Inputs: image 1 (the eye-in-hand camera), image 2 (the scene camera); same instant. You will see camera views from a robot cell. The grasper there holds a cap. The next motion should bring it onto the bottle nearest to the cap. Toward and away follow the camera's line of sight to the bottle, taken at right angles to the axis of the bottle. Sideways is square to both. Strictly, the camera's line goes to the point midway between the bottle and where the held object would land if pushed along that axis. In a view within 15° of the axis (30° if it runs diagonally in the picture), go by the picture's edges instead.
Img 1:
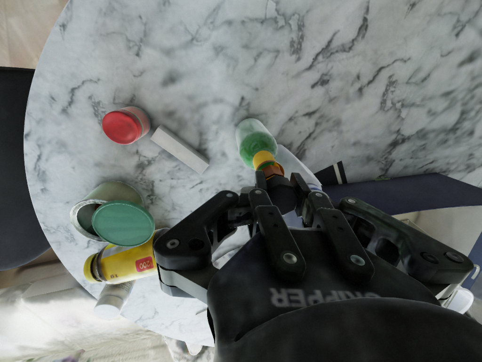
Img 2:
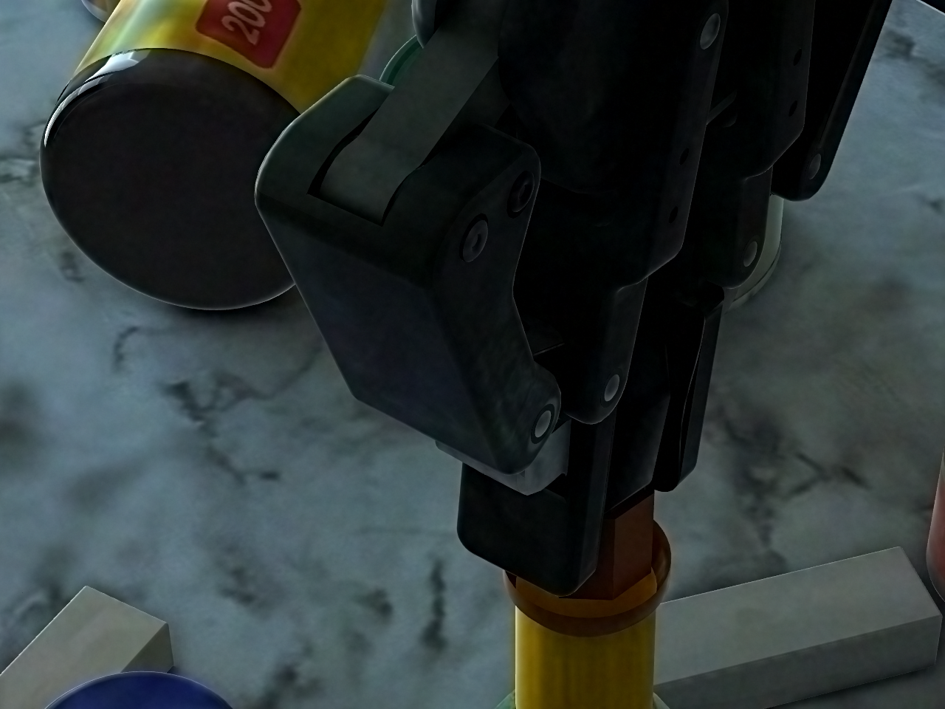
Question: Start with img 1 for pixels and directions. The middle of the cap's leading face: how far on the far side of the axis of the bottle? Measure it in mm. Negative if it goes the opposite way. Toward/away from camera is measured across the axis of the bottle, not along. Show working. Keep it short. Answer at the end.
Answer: Img 1: leading end at (276, 189), bottle at (274, 184)
Img 2: leading end at (567, 458), bottle at (588, 471)
Let g be the gap along the axis, d the offset away from img 1's camera, and s the offset to the right in img 1
s ≈ -0.2 mm
In img 1 it looks 4.0 mm out along the axis: 0.54 g + 0.84 d = 4.0
In img 2 it looks 1.9 mm out along the axis: 0.71 g + 0.03 d - 0.7 s = 1.9
Solving: g = 2.3 mm, d = 3.3 mm
Answer: +3.3
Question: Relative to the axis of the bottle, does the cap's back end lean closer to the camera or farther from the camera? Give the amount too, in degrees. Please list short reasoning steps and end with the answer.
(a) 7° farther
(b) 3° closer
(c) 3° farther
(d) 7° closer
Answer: Leading end at (276, 189)
20 mm back along its center line: (281, 200)
If it were straight, that would be at (282, 202)
The difference has a component of 2.8 px closer to the camera
At about 1.07 px/mm, that's 2.8 / 1.07 = 2.6 mm
Its back end leans asin(2.6 / 20) = 7° that way, so its leading end points farther from the camera
Answer: d
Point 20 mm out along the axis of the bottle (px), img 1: (280, 197)
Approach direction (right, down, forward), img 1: [-0.08, -0.47, 0.88]
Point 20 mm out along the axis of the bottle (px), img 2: (590, 376)
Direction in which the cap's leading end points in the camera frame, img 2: [-0.11, 0.74, 0.67]
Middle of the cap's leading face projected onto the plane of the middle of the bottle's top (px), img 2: (567, 469)
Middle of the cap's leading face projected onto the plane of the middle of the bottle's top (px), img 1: (275, 188)
